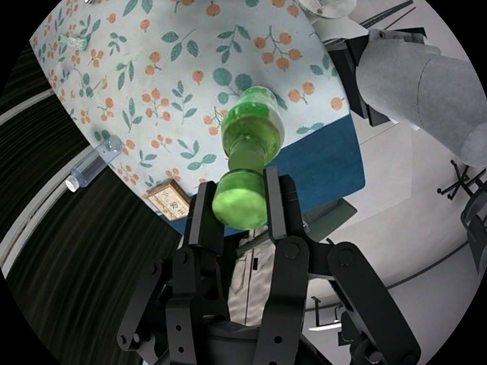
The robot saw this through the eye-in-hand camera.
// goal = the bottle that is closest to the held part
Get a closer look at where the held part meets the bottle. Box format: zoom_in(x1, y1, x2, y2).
zoom_in(190, 130, 290, 230)
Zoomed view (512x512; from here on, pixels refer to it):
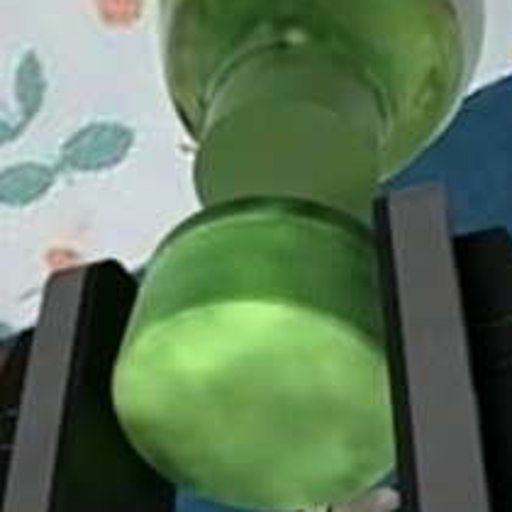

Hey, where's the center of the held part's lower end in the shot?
x=278, y=311

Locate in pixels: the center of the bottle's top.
x=285, y=183

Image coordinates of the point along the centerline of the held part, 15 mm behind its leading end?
x=262, y=408

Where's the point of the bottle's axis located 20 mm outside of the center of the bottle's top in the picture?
x=267, y=276

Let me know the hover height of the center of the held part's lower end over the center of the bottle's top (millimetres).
26.5 mm

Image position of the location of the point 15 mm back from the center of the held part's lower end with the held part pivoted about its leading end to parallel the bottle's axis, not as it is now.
x=261, y=411

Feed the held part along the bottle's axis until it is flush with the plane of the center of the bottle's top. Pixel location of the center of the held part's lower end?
x=299, y=181

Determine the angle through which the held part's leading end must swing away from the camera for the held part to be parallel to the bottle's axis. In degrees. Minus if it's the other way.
-1

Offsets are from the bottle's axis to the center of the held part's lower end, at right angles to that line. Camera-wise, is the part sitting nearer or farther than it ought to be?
nearer

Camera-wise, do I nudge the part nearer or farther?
farther

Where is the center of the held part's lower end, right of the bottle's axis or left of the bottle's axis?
Right

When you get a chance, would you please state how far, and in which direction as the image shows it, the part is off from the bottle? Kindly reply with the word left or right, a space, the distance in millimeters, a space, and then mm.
right 1.9 mm
